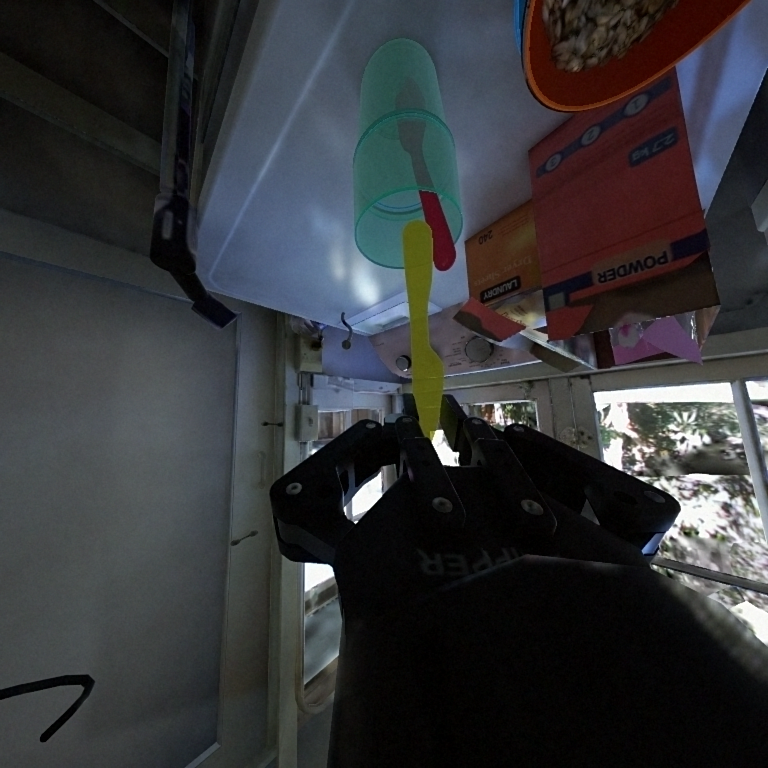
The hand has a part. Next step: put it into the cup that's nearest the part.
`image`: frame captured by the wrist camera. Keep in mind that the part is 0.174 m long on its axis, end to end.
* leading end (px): (416, 220)
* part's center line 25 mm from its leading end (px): (417, 253)
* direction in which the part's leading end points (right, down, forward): [-0.03, -1.00, 0.06]
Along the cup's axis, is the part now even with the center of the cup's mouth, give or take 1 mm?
yes
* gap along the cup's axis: 0 mm
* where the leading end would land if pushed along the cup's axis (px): (416, 220)
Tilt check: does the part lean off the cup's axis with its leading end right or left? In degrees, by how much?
1.0° right
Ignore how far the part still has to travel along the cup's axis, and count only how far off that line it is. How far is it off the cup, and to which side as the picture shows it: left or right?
7 mm to the right
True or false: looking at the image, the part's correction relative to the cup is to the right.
False
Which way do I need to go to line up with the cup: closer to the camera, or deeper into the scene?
Deeper into the scene.
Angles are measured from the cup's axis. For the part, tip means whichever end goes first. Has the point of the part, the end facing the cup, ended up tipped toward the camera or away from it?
Toward the camera
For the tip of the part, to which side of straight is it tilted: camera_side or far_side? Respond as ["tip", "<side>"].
["tip", "camera_side"]
